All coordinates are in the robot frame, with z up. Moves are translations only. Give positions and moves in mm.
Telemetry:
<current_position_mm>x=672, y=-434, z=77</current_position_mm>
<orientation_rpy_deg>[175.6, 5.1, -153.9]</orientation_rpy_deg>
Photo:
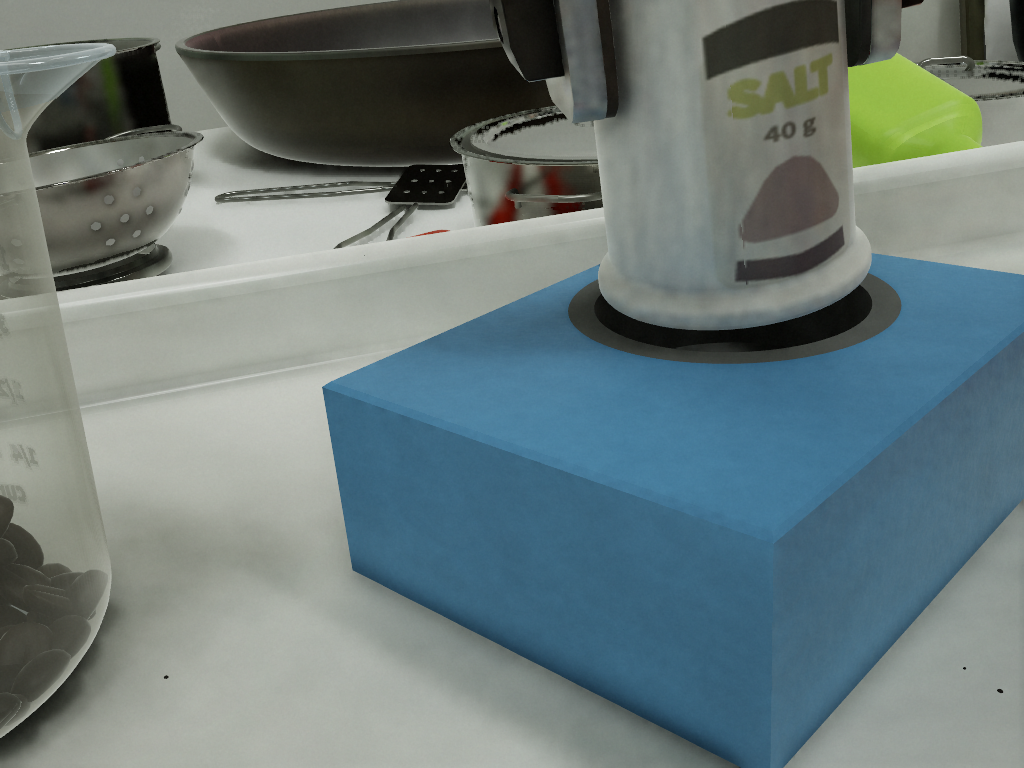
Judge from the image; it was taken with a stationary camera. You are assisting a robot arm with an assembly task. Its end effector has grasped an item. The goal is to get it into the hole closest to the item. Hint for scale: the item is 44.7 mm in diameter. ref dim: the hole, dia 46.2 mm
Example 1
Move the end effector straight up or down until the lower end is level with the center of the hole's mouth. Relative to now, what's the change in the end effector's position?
x=0, y=0, z=-5
